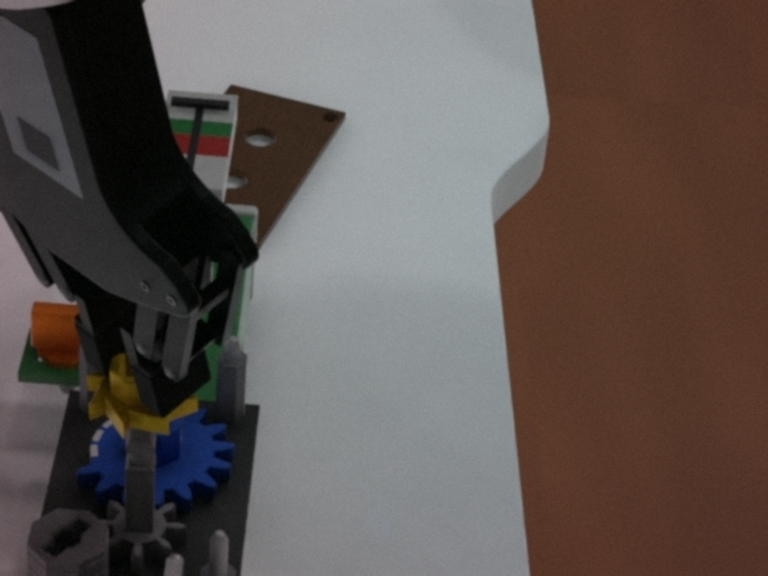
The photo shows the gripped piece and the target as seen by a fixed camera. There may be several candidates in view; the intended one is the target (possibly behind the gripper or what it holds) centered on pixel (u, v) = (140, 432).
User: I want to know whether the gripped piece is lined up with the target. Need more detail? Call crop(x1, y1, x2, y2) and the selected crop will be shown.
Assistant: crop(40, 320, 200, 480)
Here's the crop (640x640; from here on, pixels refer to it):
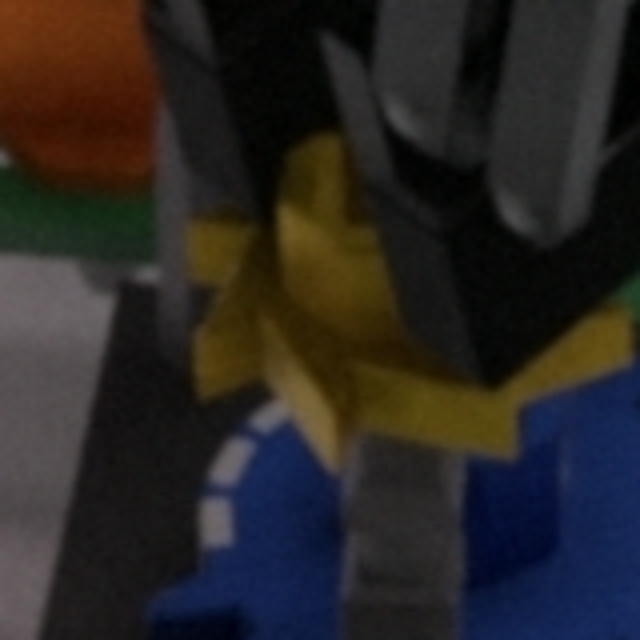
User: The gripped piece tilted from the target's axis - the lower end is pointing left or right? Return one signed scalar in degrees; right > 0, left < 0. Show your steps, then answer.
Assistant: Lower end at [409, 323]
10 mm back along its center line: [404, 215]
If it were straight, that would be at [411, 211]
The difference has a component of 7.1 px left
At about 14.9 px/mm, that's 7.1 / 14.9 = 0.5 mm
Its top leans asin(0.5 / 10) = 3° that way, so its lower end points right
Answer: 3
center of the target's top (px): [402, 449]
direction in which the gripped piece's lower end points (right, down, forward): [-0.03, 0.77, 0.64]
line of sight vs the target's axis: 48°
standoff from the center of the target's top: 11.4 mm
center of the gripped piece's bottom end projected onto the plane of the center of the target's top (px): [408, 448]
